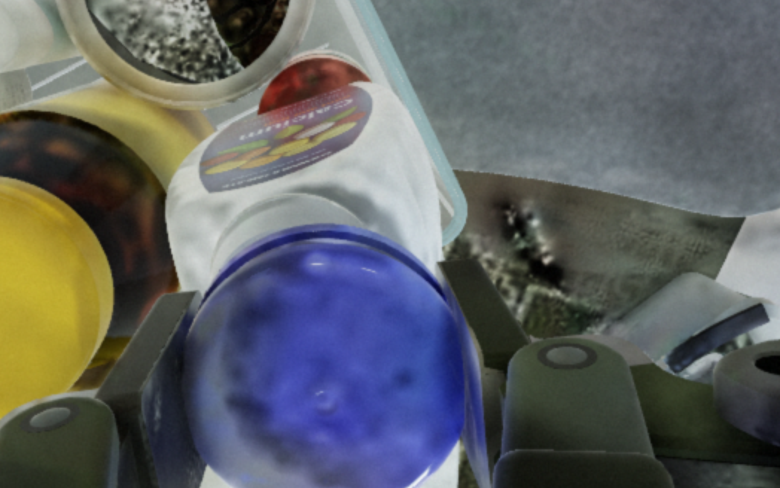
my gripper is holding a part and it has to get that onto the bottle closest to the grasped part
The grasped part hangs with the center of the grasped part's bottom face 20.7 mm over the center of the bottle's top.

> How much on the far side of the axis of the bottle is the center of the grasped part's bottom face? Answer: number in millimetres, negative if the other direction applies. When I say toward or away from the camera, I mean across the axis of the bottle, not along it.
-2
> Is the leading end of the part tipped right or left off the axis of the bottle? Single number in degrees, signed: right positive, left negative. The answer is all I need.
0
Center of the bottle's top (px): (295, 309)
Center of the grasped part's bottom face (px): (324, 349)
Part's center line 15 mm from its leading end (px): (325, 400)
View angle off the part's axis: 26°
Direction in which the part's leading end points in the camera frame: [0.00, -0.25, 0.97]
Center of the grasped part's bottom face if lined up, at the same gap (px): (290, 361)
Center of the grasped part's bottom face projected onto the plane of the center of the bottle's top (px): (324, 299)
